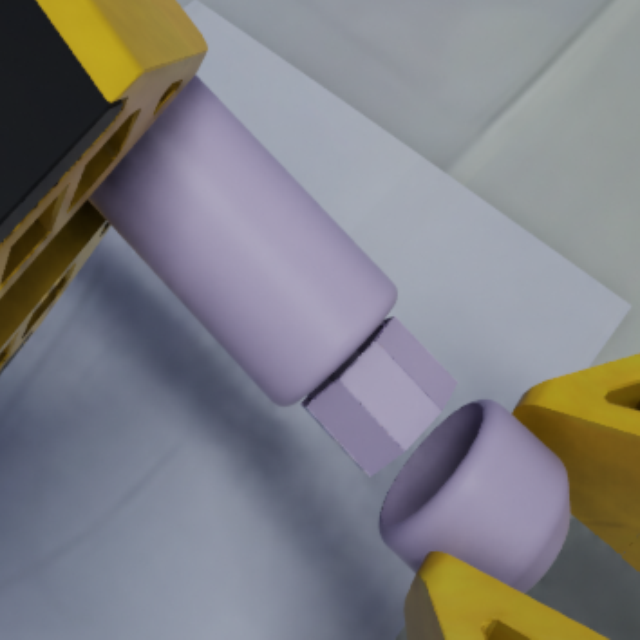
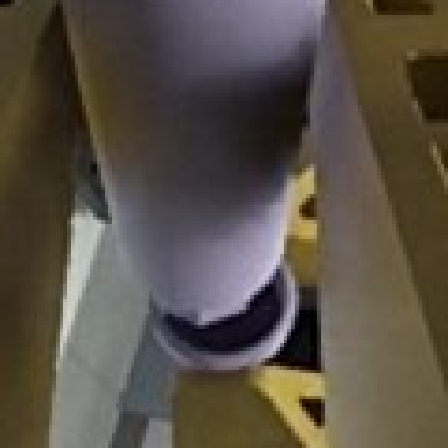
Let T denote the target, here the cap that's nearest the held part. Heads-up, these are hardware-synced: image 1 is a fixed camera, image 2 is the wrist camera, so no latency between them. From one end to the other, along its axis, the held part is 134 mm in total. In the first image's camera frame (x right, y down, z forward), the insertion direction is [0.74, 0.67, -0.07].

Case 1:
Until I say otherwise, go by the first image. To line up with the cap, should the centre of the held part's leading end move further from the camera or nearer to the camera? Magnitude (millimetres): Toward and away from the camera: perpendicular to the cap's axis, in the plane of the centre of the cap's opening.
nearer, 4.0 mm

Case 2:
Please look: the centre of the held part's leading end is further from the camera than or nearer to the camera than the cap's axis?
further

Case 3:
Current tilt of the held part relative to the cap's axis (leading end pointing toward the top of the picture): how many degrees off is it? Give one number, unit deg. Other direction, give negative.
-4

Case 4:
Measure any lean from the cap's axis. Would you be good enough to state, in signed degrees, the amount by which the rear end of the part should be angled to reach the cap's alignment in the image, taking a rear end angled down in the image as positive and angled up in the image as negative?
+4°

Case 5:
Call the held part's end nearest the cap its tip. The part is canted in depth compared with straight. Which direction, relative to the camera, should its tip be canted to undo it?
Away from the camera

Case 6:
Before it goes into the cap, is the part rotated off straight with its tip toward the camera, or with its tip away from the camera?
It's rotated with its tip toward the camera.
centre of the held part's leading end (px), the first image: (409, 427)
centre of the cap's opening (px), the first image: (432, 462)
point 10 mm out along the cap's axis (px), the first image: (371, 405)
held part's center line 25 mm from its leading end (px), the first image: (274, 281)
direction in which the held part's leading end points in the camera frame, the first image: [0.69, 0.72, -0.12]
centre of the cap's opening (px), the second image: (222, 295)
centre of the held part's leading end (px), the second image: (201, 270)
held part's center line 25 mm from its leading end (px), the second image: (200, 208)
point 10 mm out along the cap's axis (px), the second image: (222, 280)
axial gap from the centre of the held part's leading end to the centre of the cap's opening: 3.8 mm
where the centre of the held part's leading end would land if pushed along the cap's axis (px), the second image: (202, 276)
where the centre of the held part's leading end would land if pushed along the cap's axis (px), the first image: (432, 448)

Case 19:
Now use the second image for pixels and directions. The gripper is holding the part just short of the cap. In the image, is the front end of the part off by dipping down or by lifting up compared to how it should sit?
down

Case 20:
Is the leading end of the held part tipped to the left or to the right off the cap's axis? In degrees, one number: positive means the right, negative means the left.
0

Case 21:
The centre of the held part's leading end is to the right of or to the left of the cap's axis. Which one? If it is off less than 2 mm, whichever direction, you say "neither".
left

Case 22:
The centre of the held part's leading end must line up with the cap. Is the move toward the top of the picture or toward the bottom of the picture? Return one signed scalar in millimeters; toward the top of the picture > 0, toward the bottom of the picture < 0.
-3.1

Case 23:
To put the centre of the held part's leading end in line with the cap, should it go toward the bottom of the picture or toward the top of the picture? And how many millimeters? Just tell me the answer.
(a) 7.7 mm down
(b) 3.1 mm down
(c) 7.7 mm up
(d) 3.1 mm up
b
